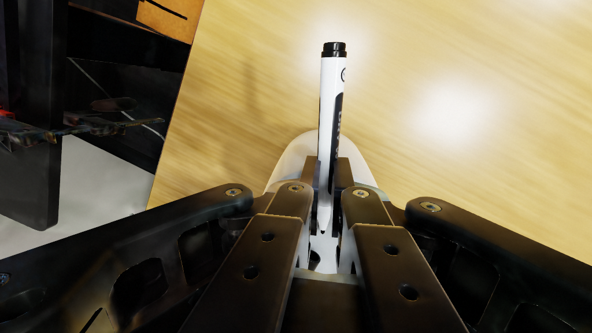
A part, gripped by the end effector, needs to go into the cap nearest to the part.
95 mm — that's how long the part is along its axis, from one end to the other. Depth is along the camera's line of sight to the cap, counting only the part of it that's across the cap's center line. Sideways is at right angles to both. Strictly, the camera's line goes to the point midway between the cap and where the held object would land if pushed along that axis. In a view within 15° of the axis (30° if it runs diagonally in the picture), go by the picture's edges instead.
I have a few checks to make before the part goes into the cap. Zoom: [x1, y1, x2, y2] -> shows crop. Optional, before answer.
[280, 180, 380, 280]
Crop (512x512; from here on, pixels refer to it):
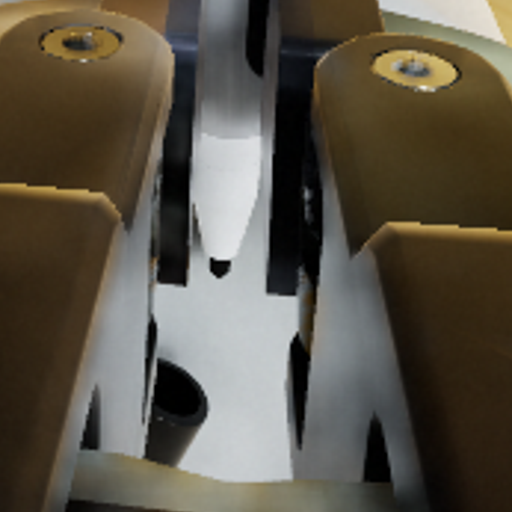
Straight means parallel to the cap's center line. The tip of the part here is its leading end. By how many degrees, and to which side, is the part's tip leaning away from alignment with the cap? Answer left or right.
20 degrees, right
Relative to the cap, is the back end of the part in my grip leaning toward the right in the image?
No
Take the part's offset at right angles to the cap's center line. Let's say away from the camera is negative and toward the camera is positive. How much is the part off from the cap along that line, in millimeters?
-3 mm
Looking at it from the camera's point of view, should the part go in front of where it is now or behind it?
front
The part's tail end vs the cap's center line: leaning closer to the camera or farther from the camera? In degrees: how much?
Closer, 11°
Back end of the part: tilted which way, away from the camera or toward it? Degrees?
Toward the camera, 11°
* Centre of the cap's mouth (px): (170, 389)
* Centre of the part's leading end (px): (218, 279)
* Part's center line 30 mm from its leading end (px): (233, 38)
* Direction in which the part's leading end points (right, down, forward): [0.00, 0.92, 0.38]
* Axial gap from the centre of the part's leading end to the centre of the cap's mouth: 13 mm
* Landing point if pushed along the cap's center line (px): (169, 367)
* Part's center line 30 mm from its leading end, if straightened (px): (344, 55)
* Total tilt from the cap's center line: 23°
